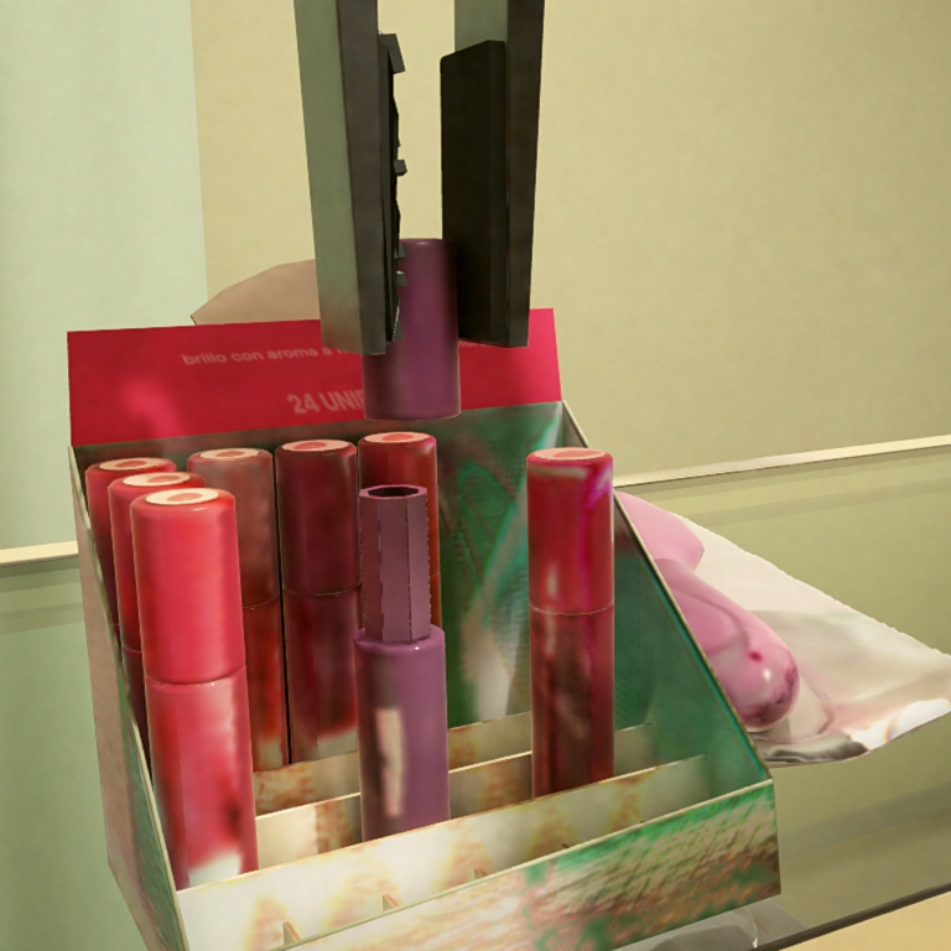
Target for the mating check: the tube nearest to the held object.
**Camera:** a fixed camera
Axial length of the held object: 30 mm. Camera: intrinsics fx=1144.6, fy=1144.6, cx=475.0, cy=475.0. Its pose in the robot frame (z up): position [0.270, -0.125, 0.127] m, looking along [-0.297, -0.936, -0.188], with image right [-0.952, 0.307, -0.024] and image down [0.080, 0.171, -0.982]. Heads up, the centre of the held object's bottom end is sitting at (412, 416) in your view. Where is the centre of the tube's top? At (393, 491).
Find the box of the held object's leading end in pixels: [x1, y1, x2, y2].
[363, 411, 460, 421]
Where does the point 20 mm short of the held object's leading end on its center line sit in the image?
(407, 301)
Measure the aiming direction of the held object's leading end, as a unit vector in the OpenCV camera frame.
[0.03, 0.99, 0.14]
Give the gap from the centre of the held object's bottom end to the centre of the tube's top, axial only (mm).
14.2
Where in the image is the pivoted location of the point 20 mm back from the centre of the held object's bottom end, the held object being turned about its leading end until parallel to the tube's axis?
(408, 301)
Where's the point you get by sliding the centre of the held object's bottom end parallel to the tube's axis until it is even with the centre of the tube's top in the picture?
(415, 496)
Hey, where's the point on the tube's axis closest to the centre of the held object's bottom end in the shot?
(390, 413)
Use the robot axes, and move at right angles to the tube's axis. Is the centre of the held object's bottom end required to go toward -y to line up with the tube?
yes
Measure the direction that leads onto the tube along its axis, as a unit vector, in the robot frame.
[0.00, 0.00, -1.00]
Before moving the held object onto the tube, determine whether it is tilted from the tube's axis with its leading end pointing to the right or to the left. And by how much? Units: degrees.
0 degrees
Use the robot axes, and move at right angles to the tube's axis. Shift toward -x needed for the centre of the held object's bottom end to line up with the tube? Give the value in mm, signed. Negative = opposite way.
-2.6
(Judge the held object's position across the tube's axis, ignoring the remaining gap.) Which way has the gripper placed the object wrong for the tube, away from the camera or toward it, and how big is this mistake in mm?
Toward the camera, 4.7 mm.
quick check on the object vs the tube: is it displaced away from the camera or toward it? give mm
toward the camera, 4.7 mm
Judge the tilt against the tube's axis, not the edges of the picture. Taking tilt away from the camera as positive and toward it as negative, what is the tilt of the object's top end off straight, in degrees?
+3°
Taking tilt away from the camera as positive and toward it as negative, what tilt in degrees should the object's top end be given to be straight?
-3°
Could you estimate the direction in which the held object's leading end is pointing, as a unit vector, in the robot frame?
[0.01, 0.04, -1.00]
